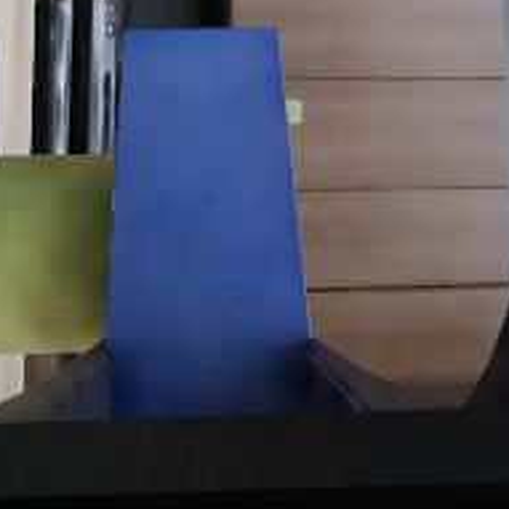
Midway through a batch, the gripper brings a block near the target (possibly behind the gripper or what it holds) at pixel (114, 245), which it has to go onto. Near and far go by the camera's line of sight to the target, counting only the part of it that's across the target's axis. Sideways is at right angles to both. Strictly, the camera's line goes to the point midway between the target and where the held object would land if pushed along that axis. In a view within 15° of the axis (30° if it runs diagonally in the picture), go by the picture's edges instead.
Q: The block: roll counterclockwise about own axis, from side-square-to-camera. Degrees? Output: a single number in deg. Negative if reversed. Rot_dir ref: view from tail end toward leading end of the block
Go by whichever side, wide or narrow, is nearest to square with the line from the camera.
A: -11

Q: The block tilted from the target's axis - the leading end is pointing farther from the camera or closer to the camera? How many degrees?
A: Farther, 3°

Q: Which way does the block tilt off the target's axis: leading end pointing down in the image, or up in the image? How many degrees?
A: 0°

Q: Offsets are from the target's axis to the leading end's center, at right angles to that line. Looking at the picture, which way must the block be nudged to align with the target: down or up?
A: Up

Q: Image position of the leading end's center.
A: (127, 253)

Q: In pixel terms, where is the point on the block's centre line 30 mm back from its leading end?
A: (254, 249)

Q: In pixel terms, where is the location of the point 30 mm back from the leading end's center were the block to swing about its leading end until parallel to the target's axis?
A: (254, 249)

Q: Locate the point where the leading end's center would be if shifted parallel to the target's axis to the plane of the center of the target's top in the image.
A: (115, 253)
